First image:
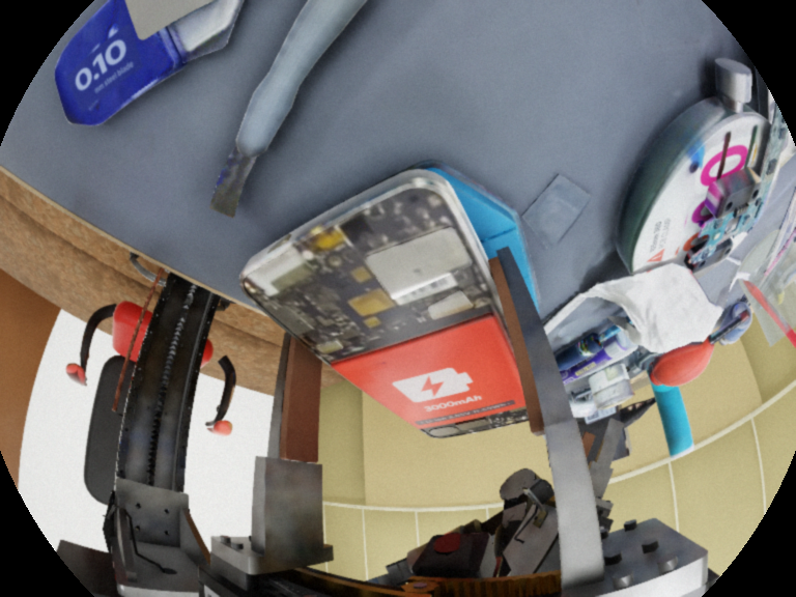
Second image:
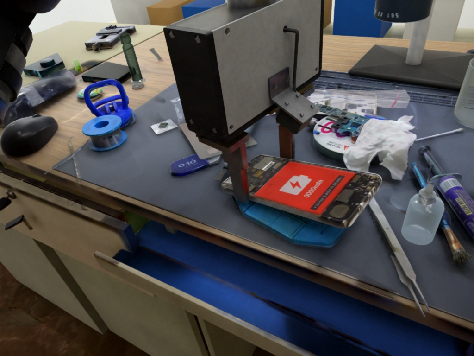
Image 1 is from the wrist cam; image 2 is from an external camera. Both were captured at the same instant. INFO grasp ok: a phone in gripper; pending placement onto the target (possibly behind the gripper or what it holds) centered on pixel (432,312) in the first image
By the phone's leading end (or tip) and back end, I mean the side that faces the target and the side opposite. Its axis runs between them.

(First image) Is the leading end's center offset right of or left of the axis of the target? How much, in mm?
0.5 mm left
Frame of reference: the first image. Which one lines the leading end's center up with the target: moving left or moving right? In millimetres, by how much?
0.5 mm right
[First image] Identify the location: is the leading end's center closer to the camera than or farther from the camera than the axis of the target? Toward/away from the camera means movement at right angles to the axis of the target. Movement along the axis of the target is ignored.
farther
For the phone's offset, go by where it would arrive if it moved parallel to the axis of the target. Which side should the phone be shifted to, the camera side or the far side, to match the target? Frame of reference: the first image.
The camera side, 4.5 mm.
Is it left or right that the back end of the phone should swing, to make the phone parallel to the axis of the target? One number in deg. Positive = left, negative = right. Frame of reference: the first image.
-5
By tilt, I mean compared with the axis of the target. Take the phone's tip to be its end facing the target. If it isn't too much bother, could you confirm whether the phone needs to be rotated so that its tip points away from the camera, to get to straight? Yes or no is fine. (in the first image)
No
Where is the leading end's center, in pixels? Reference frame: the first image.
(437, 359)
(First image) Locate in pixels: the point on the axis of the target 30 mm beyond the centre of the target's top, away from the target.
(441, 377)
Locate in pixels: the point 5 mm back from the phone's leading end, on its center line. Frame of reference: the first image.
(438, 369)
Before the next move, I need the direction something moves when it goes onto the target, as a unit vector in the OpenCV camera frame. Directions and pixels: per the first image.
[-0.06, -0.82, 0.57]
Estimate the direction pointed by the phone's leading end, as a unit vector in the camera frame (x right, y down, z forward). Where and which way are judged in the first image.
[0.06, -0.71, 0.71]
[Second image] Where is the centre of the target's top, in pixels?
(292, 199)
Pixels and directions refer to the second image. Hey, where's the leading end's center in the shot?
(295, 187)
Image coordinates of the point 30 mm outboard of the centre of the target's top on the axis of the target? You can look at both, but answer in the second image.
(292, 177)
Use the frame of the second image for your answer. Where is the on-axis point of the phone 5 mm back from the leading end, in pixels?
(294, 183)
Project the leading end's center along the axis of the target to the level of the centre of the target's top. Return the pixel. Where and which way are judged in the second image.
(295, 201)
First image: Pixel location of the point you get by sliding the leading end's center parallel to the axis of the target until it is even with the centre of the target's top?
(432, 317)
